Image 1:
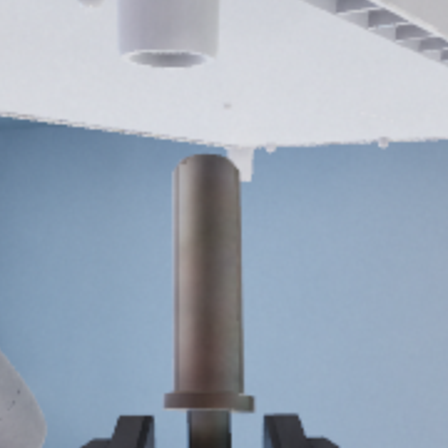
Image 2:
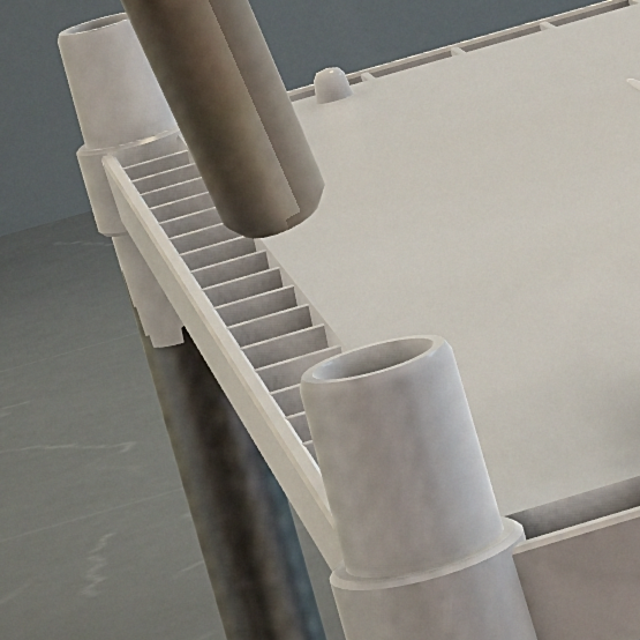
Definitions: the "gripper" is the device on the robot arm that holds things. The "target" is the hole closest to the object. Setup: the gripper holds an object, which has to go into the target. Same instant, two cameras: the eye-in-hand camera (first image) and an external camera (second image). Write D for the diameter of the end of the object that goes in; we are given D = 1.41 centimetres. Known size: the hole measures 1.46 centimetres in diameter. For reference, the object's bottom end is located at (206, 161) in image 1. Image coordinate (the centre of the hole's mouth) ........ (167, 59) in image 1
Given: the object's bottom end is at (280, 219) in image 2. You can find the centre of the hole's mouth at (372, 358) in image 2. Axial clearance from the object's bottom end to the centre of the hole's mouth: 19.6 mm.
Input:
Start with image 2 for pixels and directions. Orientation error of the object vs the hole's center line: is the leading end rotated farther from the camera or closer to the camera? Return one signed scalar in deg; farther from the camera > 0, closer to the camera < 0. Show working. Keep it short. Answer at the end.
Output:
If it were straight, the object would be seen about 80° from end-on
It's seen about 69° from end-on
Its rear end leans 80 - 69 = 11° closer to the camera, so its leading end points farther from the camera
So: 11
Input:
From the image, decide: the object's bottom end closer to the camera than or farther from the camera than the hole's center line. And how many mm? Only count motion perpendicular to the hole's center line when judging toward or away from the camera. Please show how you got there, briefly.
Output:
Image 2: leading end at (280, 219), hole at (372, 358)
Image 1: leading end at (206, 161), hole at (167, 59)
Let g be the gap along the axis, d the offset away from image 2's camera, and s the offset to the right in image 2
s ≈ -6.7 mm
In image 2 it looks 20.2 mm out along the axis: 0.98 g + 0.2 d = 20.2
In image 1 it looks 8.1 mm across the axis (right is positive): 0.58 d - 0.82 s = 8.1
Solving: g = 19.7 mm, d = 4.5 mm
So: farther, 4.5 mm
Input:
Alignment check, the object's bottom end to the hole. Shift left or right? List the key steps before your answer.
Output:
Leading end at (280, 219), hole at (372, 358)
Gap along the axis ≈ 19.6 mm
Pushed straight in, it lands at (320, 365)
Its miss has a component of 52.4 px left
Scale that way ≈ 7.85 px/mm
Offset = 52.4 / 7.85 = 6.7 mm
So: right
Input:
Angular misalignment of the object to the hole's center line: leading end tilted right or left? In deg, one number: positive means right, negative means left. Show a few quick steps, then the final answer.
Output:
Leading end at (280, 219)
20 mm back along its center line: (222, 80)
If it were straight, that would be at (238, 67)
The difference has a component of 18.7 px left
At about 7.98 px/mm, that's 18.7 / 7.98 = 2.3 mm
Its rear end leans asin(2.3 / 20) = 7° that way, so its leading end points right
So: 7
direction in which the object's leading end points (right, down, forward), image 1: [0.02, -1.00, 0.06]
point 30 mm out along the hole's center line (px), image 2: (311, 132)
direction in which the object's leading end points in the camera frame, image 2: [0.33, 0.84, 0.42]
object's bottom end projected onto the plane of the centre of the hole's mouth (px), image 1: (208, 60)
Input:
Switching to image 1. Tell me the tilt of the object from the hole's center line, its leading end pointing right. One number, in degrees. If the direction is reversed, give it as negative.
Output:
1
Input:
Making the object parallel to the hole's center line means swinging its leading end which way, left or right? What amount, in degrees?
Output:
left, 1°
